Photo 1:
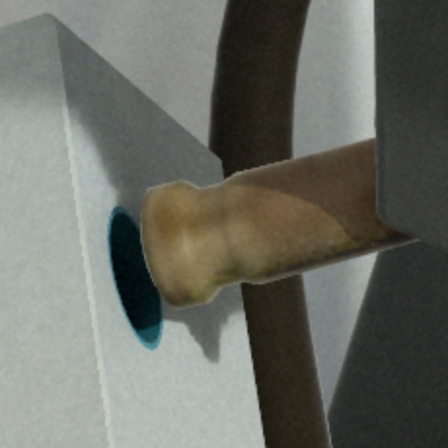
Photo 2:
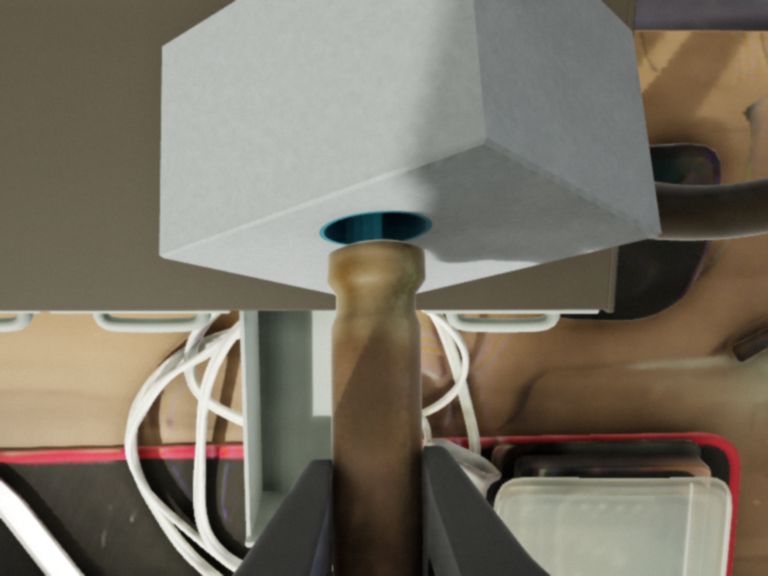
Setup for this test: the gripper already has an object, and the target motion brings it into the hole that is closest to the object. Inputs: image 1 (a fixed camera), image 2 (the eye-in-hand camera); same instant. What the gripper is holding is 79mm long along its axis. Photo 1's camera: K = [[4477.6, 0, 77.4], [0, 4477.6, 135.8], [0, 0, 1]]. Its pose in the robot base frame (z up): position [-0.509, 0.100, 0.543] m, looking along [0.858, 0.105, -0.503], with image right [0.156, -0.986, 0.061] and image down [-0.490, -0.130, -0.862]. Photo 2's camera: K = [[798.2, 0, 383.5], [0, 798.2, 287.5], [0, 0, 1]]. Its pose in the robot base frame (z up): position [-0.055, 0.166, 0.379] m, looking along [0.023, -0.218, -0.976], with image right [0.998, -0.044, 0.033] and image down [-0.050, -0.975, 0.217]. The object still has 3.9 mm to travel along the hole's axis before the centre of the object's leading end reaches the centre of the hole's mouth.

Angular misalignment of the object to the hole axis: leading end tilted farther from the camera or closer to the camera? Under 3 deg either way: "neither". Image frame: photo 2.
neither

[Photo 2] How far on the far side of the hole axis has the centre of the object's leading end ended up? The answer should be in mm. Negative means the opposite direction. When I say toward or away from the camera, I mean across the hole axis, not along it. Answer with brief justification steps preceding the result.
Photo 2: leading end at (375, 248), hole at (375, 229)
Photo 1: leading end at (155, 250), hole at (135, 277)
Let g be the gap along the axis, d the offset away from photo 2's camera, and s the offset to the right in photo 2
s ≈ -0.1 mm
In photo 2 it looks 2.8 mm out along the axis: 0.95 g + 0.31 d = 2.8
In photo 1 it looks -2.5 mm across the axis (down is positive): 0.88 d - 0.47 s = -2.5
Solving: g = 3.9 mm, d = -2.9 mm
Final answer: -2.9

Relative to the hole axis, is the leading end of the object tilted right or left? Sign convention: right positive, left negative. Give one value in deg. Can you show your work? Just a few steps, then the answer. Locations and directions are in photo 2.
Leading end at (375, 248)
30 mm back along its center line: (384, 452)
If it were straight, that would be at (386, 452)
The difference has a component of 2.0 px left
At about 7.1 px/mm, that's 2.0 / 7.1 = 0.3 mm
Its tail end leans asin(0.3 / 30) = 1° that way, so its leading end points right
Final answer: 1
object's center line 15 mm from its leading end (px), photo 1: (271, 220)
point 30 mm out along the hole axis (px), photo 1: (366, 213)
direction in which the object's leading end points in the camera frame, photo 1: [-0.91, 0.25, 0.32]
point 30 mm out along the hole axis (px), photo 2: (386, 426)
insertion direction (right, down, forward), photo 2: [-0.05, -0.97, 0.24]
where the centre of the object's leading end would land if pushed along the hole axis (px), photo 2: (374, 223)
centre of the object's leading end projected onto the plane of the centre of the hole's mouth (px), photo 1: (126, 259)

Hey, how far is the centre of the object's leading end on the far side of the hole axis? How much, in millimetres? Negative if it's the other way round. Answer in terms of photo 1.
-1.4

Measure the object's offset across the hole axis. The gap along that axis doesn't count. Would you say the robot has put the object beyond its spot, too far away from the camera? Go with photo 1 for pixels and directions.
No

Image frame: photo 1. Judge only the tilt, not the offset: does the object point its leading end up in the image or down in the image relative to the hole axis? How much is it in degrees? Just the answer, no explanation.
1 deg up
